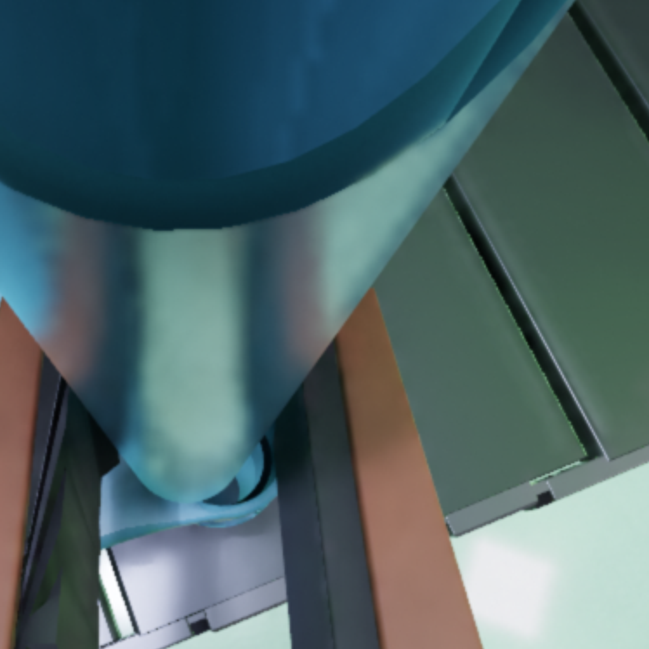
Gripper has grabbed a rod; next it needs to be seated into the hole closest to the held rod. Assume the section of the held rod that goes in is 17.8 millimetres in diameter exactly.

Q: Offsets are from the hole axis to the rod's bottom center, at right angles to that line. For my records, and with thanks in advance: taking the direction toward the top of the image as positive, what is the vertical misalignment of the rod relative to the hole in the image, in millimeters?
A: -1 mm
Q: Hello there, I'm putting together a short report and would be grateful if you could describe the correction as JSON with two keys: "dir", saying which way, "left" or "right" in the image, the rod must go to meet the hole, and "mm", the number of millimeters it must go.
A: {"dir": "right", "mm": 6}
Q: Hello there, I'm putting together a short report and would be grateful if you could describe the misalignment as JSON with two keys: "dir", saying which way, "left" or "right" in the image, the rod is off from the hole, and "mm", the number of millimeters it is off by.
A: {"dir": "left", "mm": 6}
